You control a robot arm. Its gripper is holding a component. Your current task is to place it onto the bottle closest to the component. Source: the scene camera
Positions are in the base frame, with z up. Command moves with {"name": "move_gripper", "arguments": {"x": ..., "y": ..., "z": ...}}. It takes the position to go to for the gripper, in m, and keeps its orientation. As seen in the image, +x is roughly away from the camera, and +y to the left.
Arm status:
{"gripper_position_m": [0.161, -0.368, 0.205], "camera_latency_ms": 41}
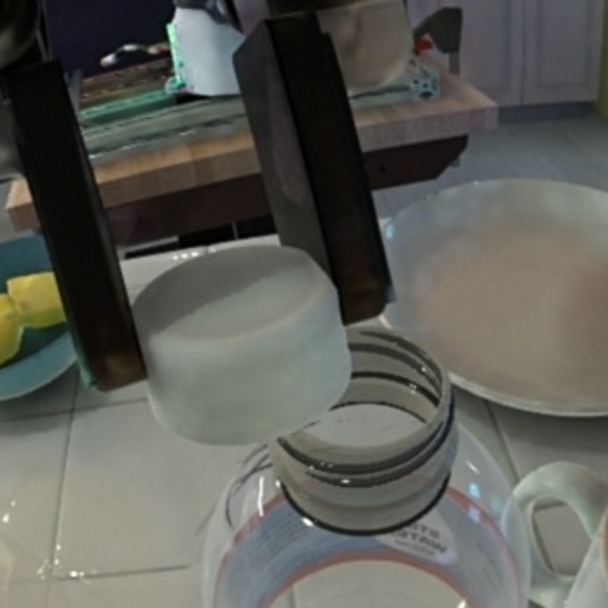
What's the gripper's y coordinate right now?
-0.368 m
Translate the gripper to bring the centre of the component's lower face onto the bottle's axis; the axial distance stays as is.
{"name": "move_gripper", "arguments": {"x": 0.161, "y": -0.382, "z": 0.205}}
